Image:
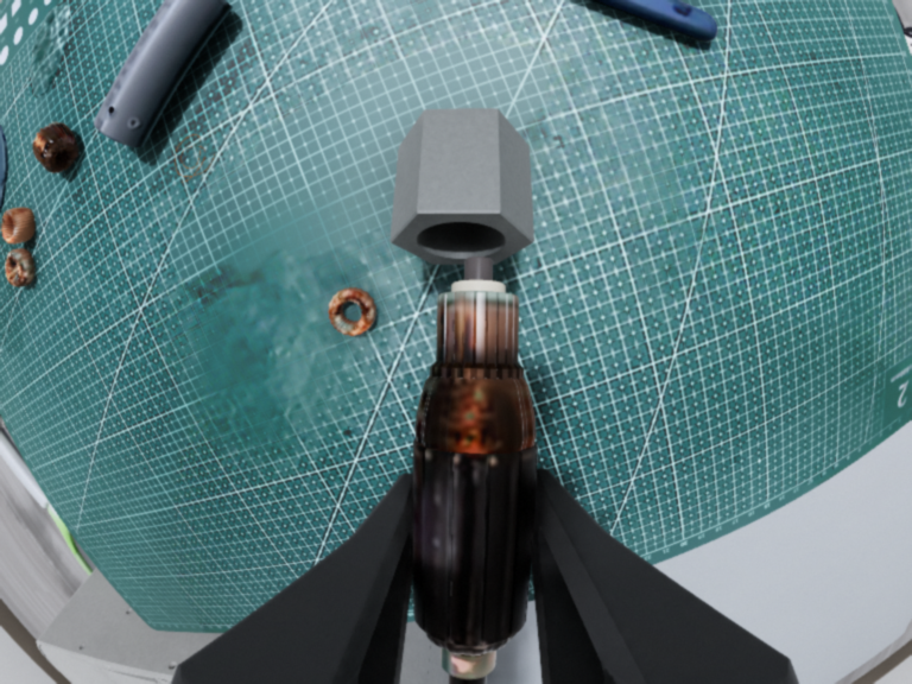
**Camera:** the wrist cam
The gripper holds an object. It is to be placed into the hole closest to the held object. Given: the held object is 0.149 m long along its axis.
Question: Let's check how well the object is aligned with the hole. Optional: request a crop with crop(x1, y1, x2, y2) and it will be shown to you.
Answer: crop(270, 180, 690, 600)
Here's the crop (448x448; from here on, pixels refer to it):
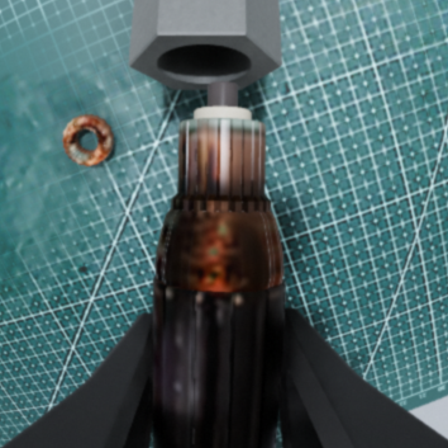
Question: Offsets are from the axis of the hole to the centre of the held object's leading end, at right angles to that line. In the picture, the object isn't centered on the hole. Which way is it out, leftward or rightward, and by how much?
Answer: Rightward, 4.1 mm
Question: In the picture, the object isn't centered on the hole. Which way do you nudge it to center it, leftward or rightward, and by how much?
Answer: Leftward, 4.1 mm
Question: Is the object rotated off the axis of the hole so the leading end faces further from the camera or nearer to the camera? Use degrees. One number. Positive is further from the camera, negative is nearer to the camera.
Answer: -9
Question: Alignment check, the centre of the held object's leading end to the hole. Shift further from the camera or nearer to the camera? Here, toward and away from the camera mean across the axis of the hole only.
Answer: nearer
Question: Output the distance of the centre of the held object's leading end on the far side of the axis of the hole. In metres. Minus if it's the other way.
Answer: 0.0043
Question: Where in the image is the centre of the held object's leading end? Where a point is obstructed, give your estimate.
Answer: [222, 84]
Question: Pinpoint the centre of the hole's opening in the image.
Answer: [204, 65]
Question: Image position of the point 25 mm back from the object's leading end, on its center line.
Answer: [221, 196]
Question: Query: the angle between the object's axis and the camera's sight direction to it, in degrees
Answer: 78
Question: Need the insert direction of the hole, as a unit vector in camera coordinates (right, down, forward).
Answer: [0.02, -0.98, 0.19]
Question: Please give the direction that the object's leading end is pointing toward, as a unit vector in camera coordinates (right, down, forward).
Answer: [0.02, -1.00, 0.03]
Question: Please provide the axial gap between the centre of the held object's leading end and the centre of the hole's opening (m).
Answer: 0.0025
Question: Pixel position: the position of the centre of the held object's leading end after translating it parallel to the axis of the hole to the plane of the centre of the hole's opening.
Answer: [222, 73]
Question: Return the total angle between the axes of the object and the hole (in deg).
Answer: 9
